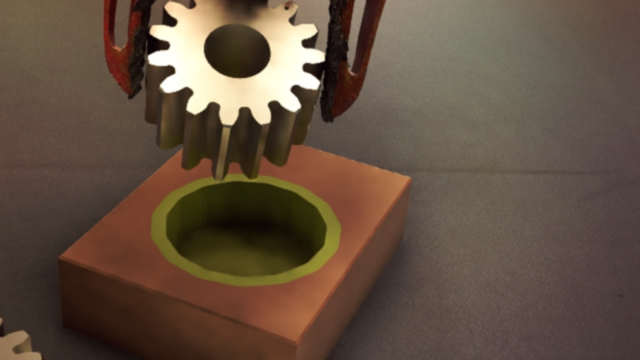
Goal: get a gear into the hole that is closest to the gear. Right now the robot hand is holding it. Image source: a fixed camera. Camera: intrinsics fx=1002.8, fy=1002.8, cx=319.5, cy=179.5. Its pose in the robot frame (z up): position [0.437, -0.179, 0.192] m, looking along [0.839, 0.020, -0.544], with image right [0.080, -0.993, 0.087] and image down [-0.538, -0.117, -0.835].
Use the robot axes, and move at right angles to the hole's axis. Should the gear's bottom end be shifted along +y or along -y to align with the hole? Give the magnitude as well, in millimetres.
-y, 6 mm

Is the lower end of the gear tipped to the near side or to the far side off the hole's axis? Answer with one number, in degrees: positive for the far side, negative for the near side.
27

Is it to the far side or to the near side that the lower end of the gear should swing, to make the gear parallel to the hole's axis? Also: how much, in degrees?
Near side, 27°

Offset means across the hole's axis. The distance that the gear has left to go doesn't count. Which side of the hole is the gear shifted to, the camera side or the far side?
The camera side, 6 mm.

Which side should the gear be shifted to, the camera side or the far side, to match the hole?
The far side, 6 mm.

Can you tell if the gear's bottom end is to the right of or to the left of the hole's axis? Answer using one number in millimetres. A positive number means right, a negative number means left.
-7

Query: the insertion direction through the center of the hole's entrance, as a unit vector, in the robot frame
[0.00, 0.00, -1.00]

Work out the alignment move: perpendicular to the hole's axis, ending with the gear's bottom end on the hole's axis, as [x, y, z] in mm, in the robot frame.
[7.2, -5.7, 0.0]

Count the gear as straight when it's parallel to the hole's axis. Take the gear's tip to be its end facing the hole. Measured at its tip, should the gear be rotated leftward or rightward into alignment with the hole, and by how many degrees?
Rightward, 4°

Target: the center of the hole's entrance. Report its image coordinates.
(246, 225)

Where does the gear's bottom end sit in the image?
(227, 109)

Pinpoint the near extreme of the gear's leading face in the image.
(220, 181)

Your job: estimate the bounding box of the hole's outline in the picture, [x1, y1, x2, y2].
[165, 181, 325, 276]

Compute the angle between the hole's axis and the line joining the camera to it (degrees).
54°

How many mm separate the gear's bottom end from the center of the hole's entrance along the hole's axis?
41 mm

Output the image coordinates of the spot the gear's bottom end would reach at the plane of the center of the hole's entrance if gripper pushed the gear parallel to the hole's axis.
(222, 238)
